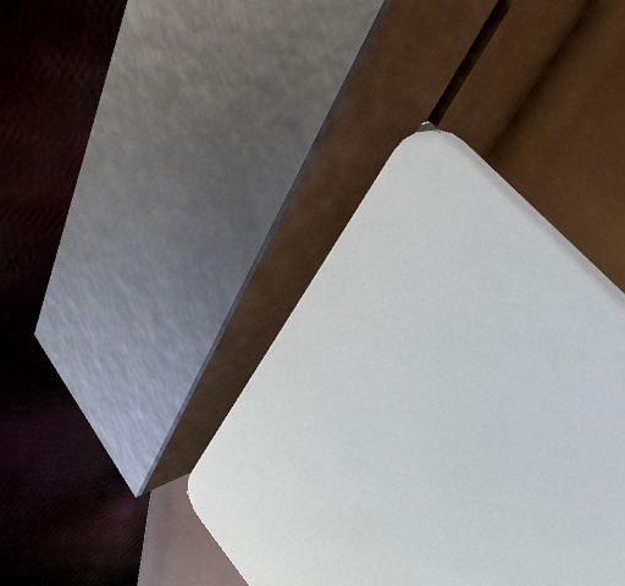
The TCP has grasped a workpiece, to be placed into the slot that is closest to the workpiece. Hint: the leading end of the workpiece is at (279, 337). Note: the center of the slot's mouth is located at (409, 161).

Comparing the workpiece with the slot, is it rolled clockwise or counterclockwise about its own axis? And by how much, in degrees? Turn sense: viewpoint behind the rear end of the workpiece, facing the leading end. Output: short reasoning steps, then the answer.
Across its leading end, its midline runs from (190, 478) to (411, 129)
Matched to the slot, that would run from (198, 474) to (402, 130)
So it's rolled about 3° clockwise
Answer: clockwise, 3 degrees
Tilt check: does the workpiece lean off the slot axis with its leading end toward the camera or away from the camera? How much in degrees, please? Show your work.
If it were straight, the workpiece would be seen about 67° from end-on
It's seen about 70° from end-on
Its rear end leans 70 - 67 = 3° away from the camera, so its leading end points toward the camera
Answer: toward, 3 degrees
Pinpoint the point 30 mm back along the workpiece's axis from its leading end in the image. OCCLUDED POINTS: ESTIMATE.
(418, 500)
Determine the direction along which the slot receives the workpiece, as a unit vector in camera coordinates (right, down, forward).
[-0.62, -0.71, 0.34]
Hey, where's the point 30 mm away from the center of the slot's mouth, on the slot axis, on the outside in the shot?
(546, 304)
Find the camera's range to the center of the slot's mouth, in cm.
11.4 cm
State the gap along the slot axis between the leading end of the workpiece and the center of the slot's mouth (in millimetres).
8.6 mm
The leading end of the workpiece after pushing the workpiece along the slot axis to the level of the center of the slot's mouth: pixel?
(247, 294)
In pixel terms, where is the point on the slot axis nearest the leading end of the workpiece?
(446, 199)
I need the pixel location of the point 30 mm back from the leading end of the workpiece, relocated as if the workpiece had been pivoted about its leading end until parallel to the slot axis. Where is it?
(410, 505)
